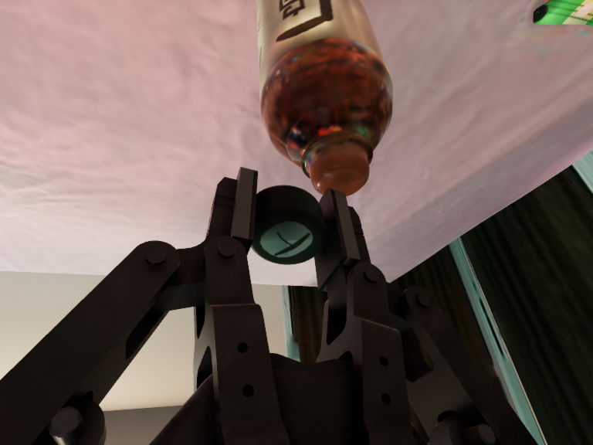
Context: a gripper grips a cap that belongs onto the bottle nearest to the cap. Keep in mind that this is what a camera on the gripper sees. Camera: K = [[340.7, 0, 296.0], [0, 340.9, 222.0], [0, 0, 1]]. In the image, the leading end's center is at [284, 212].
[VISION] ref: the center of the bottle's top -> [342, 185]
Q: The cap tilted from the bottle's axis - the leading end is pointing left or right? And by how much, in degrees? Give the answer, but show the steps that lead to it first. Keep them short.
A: Leading end at [284, 212]
10 mm back along its center line: [285, 229]
If it were straight, that would be at [286, 233]
The difference has a component of 0.0 px left
At about 2.56 px/mm, that's 0.0 / 2.56 = 0.0 mm
Its rear end leans asin(0.0 / 10) = 0° that way
So: 0 deg

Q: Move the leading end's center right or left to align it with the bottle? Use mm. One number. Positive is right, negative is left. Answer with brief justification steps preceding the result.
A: Leading end at [284, 212], bottle at [342, 185]
Gap along the axis ≈ 12.3 mm
Pushed straight on, it lands at [282, 189]
Its miss has a component of 59.8 px left
Scale that way ≈ 2.33 px/mm
Offset = 59.8 / 2.33 = 25.7 mm
So: 25.7

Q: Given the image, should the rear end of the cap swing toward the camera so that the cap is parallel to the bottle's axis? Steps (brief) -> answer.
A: If it were straight, the cap would be seen about 56° from end-on
It's seen about 41° from end-on
Its rear end leans 56 - 41 = 15° toward the camera, so its leading end points away from the camera
So: No

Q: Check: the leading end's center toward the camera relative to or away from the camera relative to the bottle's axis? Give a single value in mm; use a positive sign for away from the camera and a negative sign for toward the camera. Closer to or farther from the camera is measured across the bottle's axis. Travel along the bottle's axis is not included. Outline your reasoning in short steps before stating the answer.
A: Leading end at [284, 212], bottle at [342, 185]
Gap along the axis ≈ 12.3 mm
Pushed straight on, it lands at [282, 189]
Its miss has a component of 6.2 px toward the camera
Scale that way ≈ 1.44 px/mm
Offset = 6.2 / 1.44 = 4.3 mm
So: -4.3
